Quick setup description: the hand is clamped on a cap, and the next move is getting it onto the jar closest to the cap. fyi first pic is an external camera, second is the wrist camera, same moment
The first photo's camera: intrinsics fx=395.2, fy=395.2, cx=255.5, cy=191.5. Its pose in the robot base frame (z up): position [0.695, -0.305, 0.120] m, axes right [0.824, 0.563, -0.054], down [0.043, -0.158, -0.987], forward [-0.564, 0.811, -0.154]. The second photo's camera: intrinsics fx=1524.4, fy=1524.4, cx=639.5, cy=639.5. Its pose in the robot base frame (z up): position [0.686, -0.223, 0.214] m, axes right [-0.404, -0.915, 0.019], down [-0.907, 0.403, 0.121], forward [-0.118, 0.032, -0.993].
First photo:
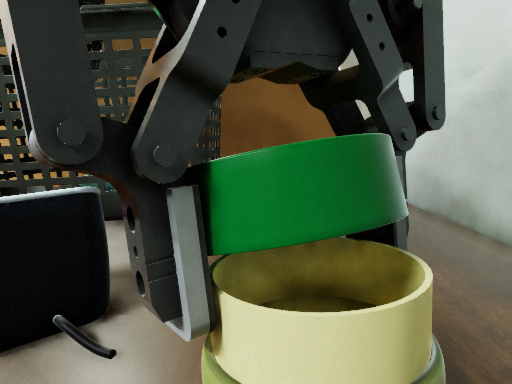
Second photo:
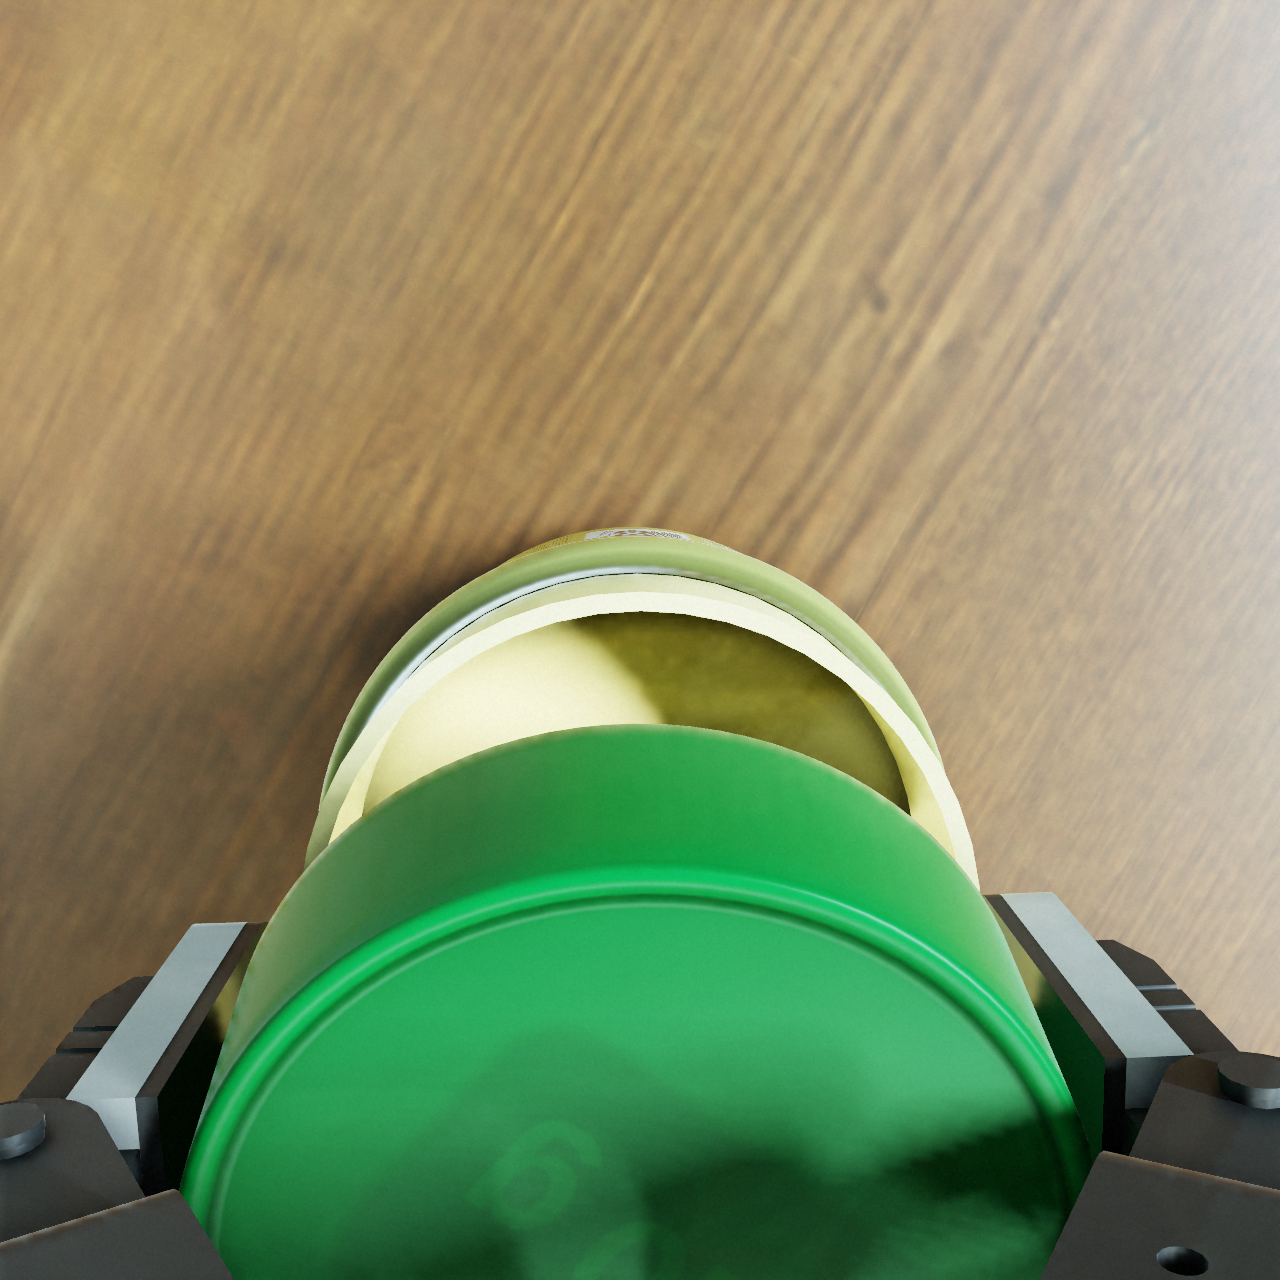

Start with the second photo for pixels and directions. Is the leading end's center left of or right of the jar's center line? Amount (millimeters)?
left, 1.3 mm
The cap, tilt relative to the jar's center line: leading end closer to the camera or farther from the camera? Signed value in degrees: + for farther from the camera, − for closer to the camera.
-12
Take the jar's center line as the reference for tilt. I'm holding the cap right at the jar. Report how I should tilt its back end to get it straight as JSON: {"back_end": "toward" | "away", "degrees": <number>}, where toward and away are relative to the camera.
{"back_end": "toward", "degrees": 12}
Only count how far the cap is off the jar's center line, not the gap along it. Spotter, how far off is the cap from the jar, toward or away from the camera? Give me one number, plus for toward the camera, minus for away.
-11.7 mm
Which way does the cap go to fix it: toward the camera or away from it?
Toward the camera, 11.7 mm.
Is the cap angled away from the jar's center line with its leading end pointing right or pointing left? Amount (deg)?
0°
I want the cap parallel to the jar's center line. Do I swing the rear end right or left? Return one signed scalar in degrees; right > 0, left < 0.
0
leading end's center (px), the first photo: [291, 231]
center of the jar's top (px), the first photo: [314, 265]
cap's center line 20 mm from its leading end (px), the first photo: [279, 167]
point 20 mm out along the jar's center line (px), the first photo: [312, 196]
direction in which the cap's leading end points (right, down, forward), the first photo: [0.18, 0.98, -0.02]
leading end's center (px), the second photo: [632, 1092]
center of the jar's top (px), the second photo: [640, 931]
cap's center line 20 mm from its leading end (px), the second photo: [640, 1258]
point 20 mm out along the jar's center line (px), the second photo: [645, 1012]
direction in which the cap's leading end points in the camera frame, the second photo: [-0.03, -0.33, 0.94]
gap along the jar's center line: 7.8 mm
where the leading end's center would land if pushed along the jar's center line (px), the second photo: [631, 1057]
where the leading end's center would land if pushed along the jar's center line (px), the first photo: [292, 255]
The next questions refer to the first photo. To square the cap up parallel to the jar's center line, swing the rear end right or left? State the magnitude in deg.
right, 8°
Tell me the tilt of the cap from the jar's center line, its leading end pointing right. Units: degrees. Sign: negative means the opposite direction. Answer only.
8
